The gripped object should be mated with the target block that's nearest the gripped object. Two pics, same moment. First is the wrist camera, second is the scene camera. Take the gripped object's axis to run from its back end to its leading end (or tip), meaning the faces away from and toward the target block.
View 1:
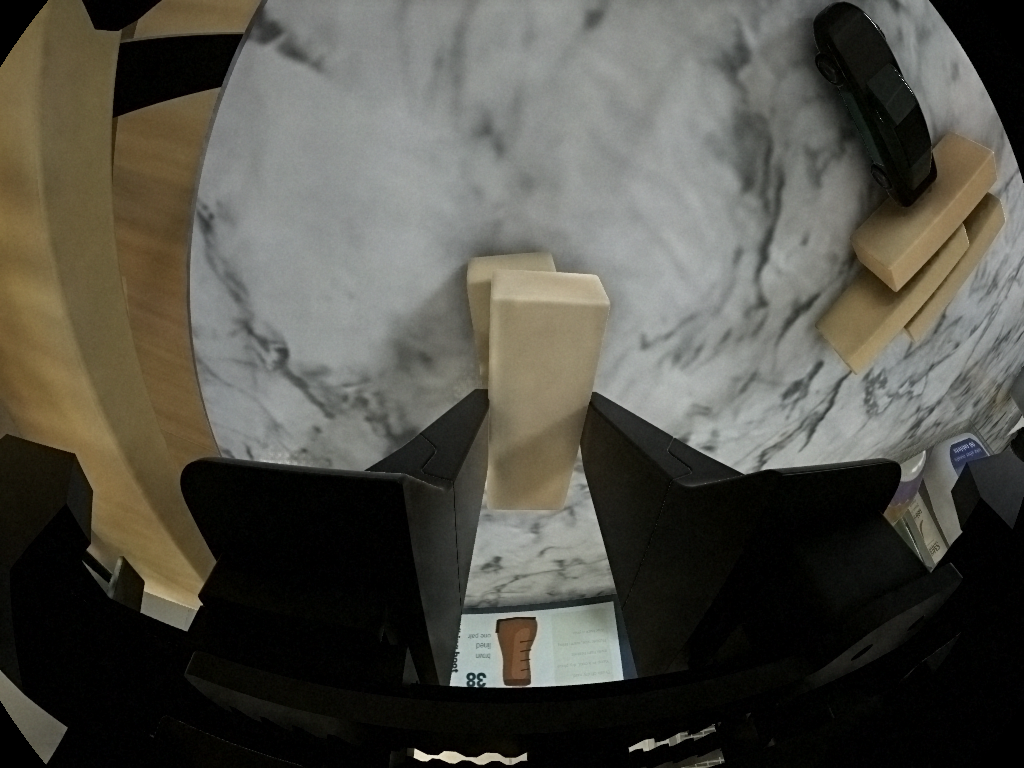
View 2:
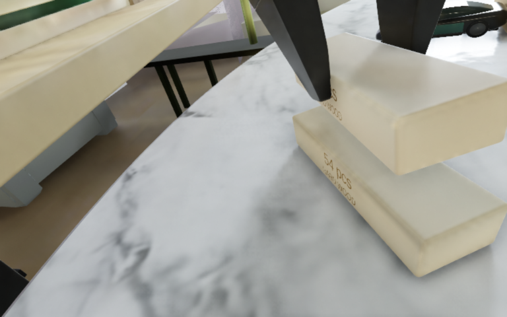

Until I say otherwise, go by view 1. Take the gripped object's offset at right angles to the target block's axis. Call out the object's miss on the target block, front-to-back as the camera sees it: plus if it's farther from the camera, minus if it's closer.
-6.6 mm
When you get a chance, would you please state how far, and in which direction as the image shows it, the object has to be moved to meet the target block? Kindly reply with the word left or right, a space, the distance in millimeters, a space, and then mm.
left 3.5 mm
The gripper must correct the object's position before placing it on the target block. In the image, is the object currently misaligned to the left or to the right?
To the right
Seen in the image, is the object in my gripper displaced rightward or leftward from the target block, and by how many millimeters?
Rightward, 3.5 mm
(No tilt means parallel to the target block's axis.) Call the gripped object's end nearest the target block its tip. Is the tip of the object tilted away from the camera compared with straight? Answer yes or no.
yes
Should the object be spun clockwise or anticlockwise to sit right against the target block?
anticlockwise
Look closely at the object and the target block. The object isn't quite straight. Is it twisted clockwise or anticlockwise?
clockwise
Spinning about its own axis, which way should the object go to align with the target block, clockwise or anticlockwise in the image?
It should go anticlockwise.
